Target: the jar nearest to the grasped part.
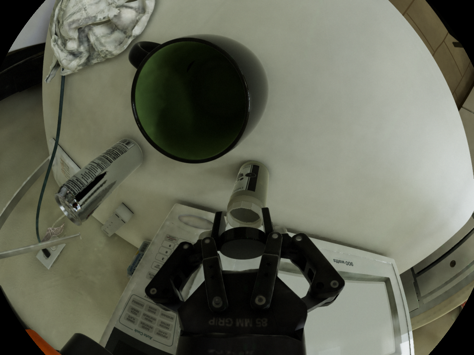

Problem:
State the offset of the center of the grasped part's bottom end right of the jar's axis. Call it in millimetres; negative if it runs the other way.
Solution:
+3
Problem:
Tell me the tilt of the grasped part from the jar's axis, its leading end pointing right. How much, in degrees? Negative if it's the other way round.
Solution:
-11
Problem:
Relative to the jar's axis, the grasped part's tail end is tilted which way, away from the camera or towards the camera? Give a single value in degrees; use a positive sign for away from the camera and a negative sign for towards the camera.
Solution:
+4
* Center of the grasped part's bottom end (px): (243, 239)
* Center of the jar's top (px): (244, 220)
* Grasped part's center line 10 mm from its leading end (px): (243, 248)
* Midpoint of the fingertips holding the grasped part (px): (242, 215)
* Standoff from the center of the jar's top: 24 mm
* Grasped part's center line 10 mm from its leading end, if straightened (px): (241, 248)
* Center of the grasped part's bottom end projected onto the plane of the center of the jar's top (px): (247, 220)
